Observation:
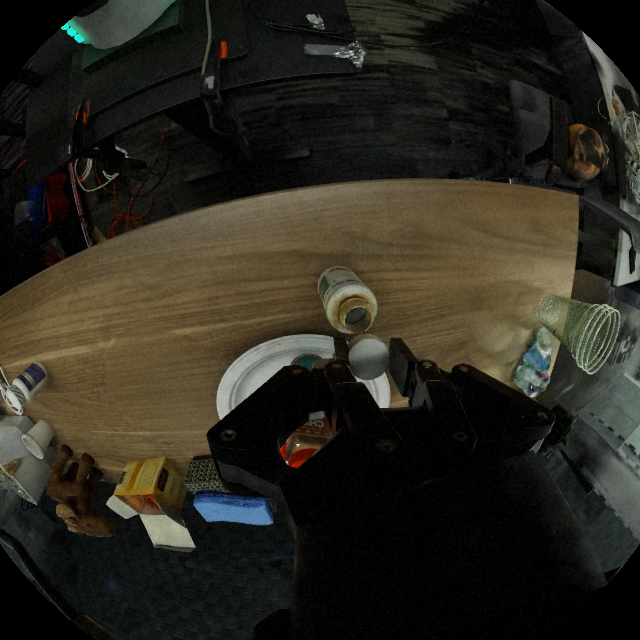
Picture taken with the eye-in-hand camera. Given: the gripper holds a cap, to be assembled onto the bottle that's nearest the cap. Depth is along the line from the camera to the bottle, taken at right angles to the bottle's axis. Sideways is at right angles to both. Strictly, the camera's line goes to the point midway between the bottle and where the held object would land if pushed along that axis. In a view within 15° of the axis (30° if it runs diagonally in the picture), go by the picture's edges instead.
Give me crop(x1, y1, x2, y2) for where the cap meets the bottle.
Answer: crop(290, 290, 410, 410)
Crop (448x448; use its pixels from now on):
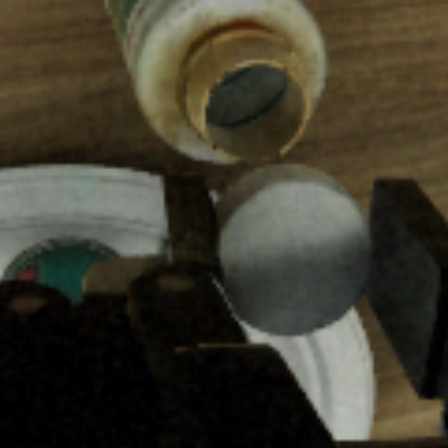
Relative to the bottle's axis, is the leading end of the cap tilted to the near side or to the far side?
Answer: Far side
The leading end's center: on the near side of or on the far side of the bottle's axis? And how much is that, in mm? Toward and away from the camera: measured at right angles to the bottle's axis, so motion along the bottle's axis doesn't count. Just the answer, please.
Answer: 8.1 mm to the far side
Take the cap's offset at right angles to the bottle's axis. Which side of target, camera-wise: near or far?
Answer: Far.
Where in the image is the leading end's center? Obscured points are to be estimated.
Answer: x=282, y=242
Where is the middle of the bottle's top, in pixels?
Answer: x=255, y=112
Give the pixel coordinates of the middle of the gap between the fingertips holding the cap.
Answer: x=282, y=226
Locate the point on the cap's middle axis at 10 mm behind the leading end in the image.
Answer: x=294, y=259
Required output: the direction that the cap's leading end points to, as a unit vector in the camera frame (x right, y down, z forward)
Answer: [-0.03, -0.15, 0.99]
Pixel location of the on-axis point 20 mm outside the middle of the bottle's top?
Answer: x=281, y=157
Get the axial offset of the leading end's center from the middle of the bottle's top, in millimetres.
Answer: 31.7
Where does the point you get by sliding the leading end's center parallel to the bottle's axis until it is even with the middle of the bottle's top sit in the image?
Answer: x=242, y=161
